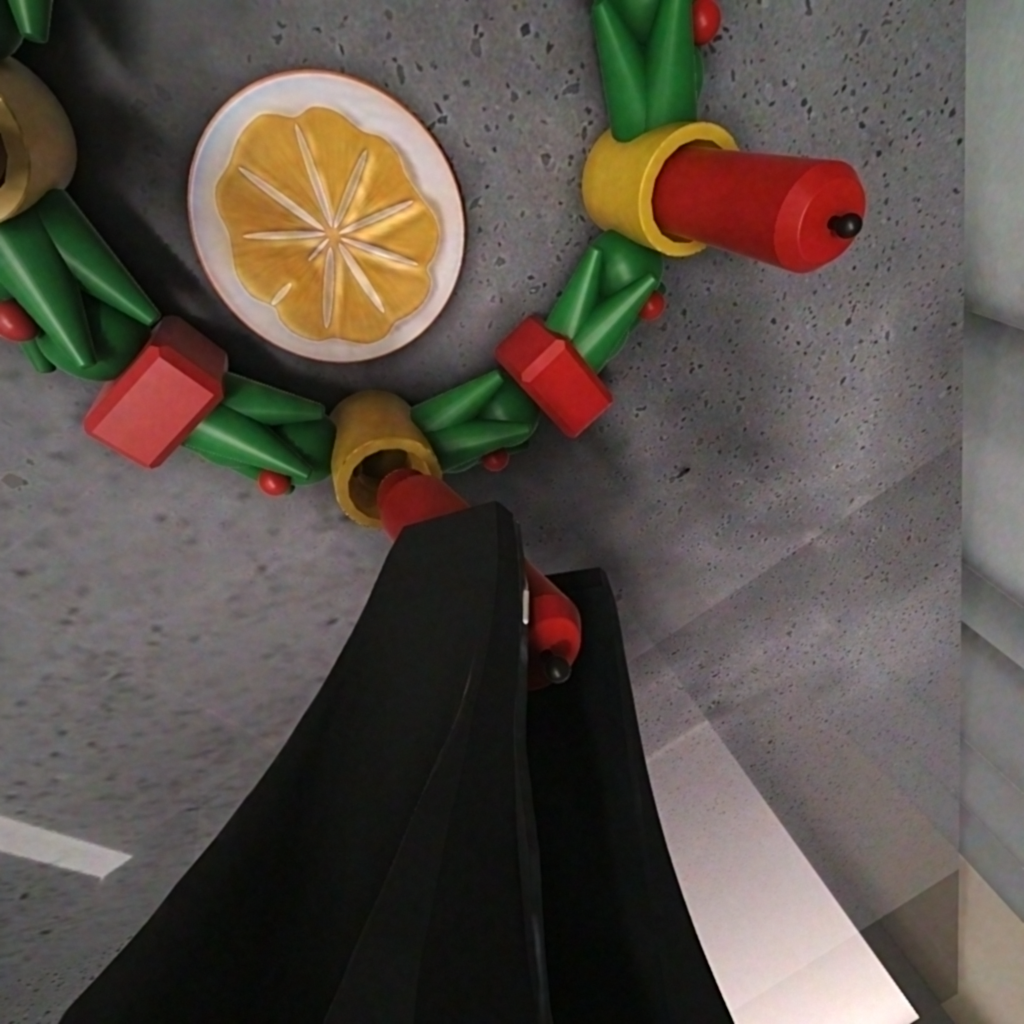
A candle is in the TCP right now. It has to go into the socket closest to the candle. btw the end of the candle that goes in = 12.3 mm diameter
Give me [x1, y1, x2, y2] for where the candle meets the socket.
[300, 410, 490, 600]
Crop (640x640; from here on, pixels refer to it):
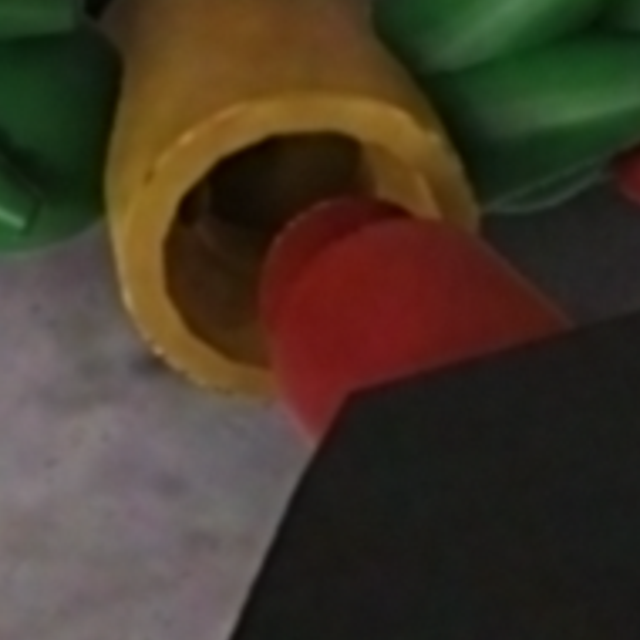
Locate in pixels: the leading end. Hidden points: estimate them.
(343, 276)
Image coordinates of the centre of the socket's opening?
(305, 255)
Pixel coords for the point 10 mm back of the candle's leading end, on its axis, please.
(396, 337)
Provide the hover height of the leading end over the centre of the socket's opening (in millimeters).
3.9 mm
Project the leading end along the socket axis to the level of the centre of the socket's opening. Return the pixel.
(332, 246)
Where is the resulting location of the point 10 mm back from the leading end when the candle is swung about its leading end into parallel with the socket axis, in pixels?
(372, 358)
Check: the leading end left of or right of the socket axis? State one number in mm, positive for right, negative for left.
+1.9
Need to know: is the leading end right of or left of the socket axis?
right
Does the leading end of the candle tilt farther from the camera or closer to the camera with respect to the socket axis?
farther
